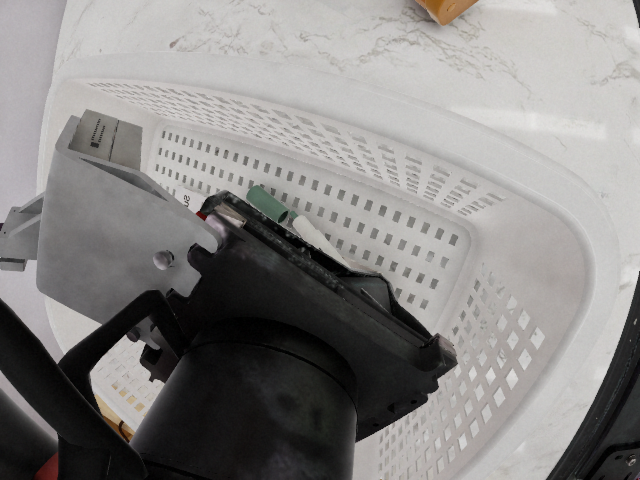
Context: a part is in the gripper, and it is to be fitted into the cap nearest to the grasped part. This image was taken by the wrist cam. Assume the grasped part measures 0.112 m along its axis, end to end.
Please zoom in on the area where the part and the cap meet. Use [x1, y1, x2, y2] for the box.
[250, 180, 350, 280]
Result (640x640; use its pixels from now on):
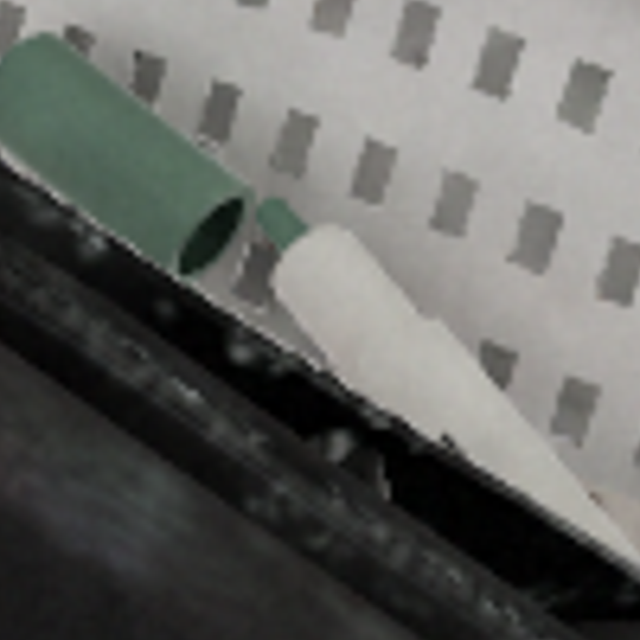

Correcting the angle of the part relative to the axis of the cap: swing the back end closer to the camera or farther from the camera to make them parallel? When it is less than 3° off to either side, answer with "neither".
farther

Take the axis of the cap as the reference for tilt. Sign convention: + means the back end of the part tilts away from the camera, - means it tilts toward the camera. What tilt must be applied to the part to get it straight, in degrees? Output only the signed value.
+11

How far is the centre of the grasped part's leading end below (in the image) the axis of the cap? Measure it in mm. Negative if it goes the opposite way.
-6.2
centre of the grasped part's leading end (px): (265, 204)
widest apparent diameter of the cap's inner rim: 96 px
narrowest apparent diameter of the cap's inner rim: 33 px
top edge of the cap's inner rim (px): (241, 198)
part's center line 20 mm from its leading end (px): (375, 338)
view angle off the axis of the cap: 70°
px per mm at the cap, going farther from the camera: 3.3
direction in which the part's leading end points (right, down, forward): [-0.59, -0.71, 0.39]
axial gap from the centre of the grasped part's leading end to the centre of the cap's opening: 3.2 mm
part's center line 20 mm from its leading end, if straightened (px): (411, 319)
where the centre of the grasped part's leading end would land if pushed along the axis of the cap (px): (242, 186)
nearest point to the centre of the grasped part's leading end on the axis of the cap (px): (233, 254)
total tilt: 15°
